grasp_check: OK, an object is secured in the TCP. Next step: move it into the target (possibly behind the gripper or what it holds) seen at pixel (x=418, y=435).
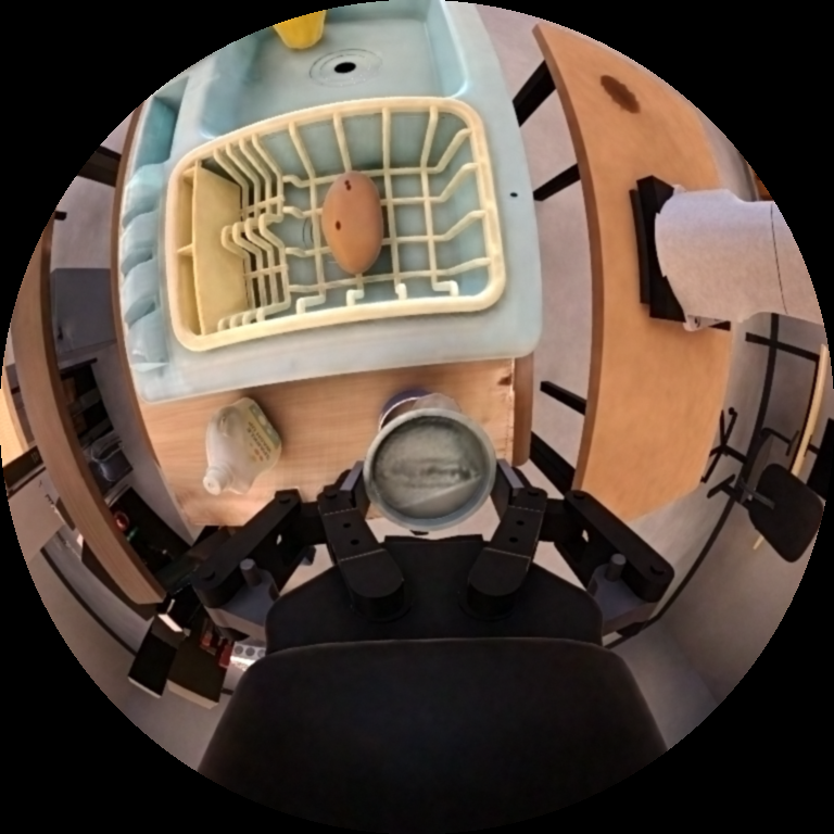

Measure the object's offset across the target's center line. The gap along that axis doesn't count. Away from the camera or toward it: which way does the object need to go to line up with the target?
away
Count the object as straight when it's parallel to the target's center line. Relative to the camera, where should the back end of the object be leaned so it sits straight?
Away from the camera
